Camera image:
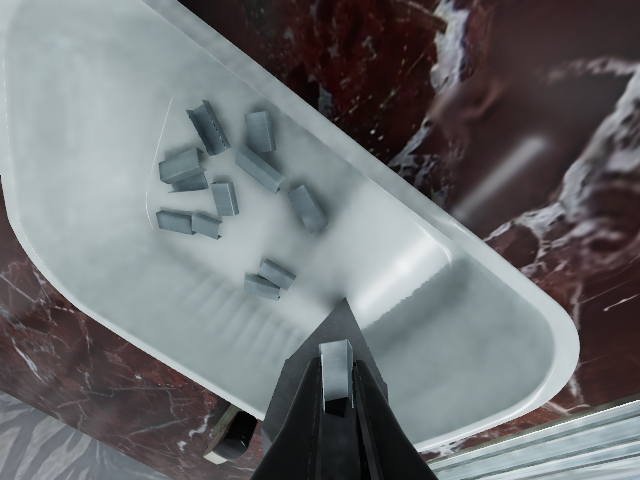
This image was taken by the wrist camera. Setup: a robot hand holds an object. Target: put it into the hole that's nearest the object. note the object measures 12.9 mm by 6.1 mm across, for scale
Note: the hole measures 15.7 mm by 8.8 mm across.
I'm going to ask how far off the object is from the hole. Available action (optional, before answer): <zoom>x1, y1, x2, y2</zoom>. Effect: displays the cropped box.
<zoom>260, 330, 380, 450</zoom>
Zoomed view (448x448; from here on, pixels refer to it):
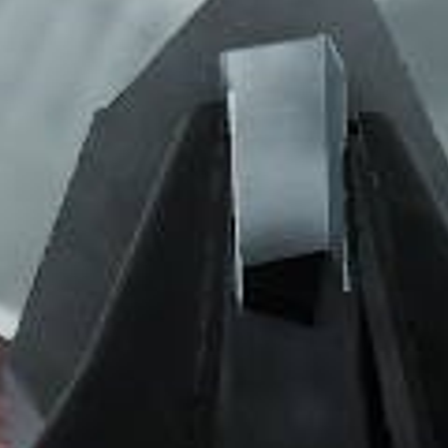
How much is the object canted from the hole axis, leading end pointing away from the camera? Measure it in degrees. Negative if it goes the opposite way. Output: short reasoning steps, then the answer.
Leading end at (287, 278)
20 mm back along its center line: (283, 133)
If it were straight, that would be at (308, 175)
The difference has a component of 37.5 px away from the camera
At about 8.75 px/mm, that's 37.5 / 8.75 = 4.3 mm
Its rear end leans asin(4.3 / 20) = 12° that way, so its leading end points towards the camera
Answer: -12
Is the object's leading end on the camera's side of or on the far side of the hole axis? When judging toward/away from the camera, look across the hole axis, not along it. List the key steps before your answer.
Leading end at (287, 278), hole at (262, 271)
Gap along the axis ≈ 4.3 mm
Pushed straight in, it lands at (283, 298)
Its miss has a component of 18.7 px towards the camera
Scale that way ≈ 9.06 px/mm
Offset = 18.7 / 9.06 = 2.1 mm
Answer: Camera's side
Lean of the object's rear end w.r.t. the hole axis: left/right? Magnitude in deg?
Left, 10°
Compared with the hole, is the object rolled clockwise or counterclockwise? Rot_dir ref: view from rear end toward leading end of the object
Counterclockwise
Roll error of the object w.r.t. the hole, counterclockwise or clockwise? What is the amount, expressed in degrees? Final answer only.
Counterclockwise, 22°
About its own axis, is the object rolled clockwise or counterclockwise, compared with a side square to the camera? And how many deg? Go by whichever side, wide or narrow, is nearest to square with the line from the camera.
Counterclockwise, 14°
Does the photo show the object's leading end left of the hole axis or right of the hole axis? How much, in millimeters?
Right, 3.0 mm
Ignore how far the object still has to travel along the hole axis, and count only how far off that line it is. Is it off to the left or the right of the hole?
right
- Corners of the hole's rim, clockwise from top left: (208, 218), (329, 249), (322, 329), (192, 294)
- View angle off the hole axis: 27°
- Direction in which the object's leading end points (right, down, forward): [0.04, 0.98, 0.21]
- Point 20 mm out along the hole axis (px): (279, 172)
